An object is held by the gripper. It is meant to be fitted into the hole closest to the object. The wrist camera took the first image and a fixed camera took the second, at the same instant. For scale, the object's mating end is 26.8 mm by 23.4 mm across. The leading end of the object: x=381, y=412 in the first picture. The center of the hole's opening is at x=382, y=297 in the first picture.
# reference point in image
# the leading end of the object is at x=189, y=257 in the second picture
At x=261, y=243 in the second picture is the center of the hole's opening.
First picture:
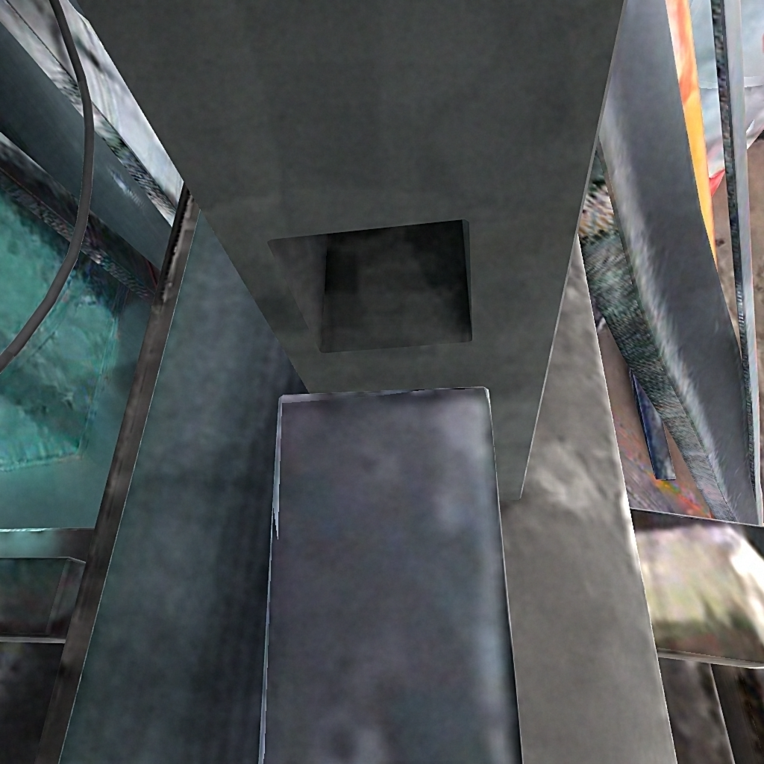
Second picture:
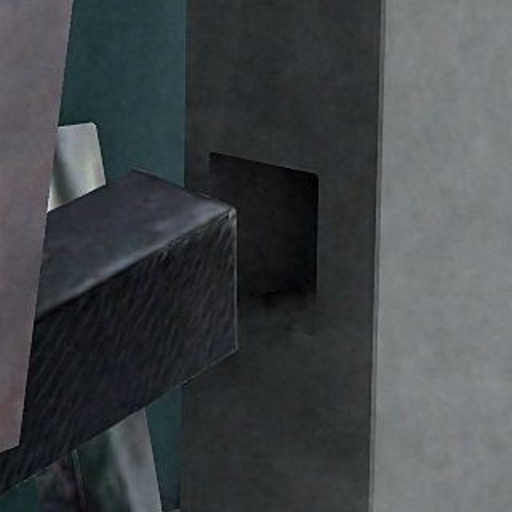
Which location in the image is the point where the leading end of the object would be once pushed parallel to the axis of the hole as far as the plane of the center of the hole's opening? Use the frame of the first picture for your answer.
x=381, y=294
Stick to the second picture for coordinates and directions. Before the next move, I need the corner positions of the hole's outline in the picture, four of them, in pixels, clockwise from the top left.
x=209, y=151, x=318, y=174, x=315, y=337, x=206, y=310
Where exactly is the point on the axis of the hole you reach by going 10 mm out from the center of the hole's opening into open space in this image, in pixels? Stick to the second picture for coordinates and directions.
x=221, y=253
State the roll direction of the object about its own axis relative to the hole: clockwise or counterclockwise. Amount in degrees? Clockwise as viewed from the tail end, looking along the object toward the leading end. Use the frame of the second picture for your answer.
10 deg clockwise
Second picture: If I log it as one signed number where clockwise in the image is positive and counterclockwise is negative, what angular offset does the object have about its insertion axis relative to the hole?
10°
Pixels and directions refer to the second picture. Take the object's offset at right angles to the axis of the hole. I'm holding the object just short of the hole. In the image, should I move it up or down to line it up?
down
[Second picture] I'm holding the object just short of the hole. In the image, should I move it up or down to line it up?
down
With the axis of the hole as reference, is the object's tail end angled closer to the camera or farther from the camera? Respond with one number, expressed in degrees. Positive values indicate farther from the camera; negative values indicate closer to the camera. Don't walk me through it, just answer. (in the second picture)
5
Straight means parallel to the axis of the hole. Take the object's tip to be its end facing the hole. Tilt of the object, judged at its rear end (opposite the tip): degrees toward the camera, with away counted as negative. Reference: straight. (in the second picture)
-5°
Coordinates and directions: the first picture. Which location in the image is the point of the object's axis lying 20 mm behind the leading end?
x=384, y=584
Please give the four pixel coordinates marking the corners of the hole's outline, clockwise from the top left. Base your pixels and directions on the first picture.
x=265, y=239, x=469, y=218, x=472, y=341, x=320, y=353
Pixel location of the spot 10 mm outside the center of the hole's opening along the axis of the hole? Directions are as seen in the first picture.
x=382, y=360
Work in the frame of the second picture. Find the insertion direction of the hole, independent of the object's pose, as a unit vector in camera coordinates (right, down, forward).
[0.61, -0.16, 0.77]
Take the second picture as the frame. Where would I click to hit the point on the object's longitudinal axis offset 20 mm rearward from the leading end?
x=103, y=305
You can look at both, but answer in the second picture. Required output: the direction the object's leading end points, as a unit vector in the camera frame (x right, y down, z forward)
[0.62, -0.37, 0.69]
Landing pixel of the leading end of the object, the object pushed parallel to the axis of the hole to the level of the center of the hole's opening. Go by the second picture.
x=261, y=239
